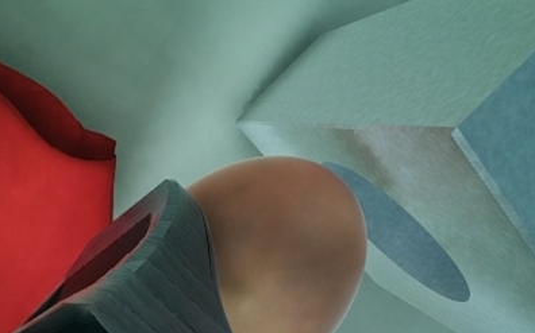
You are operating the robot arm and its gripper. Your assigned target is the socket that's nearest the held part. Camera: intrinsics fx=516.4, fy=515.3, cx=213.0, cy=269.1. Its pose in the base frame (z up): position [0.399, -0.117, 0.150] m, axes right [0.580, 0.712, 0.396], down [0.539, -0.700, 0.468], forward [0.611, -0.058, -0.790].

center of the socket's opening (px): (389, 232)
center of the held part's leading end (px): (342, 182)
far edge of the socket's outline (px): (372, 242)
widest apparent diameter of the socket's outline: 200 px
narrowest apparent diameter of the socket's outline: 47 px
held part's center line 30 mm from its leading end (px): (229, 288)
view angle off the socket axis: 77°
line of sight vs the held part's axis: 77°
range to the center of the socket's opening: 12.7 cm

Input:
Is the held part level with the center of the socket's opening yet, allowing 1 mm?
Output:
no
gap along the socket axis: 4.4 mm
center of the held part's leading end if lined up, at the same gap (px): (375, 246)
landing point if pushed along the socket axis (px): (359, 166)

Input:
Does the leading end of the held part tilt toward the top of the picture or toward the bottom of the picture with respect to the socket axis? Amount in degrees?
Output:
down, 1°

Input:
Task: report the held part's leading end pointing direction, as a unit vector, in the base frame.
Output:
[0.01, 1.00, 0.02]

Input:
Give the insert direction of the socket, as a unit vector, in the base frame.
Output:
[0.00, 1.00, 0.00]

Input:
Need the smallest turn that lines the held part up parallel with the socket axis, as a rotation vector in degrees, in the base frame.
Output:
[-1, 0, 1]

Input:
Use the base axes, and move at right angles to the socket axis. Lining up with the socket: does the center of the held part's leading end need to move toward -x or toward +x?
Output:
+x

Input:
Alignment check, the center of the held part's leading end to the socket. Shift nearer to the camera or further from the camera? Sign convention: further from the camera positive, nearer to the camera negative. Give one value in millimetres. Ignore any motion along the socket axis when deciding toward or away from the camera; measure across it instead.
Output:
22.8
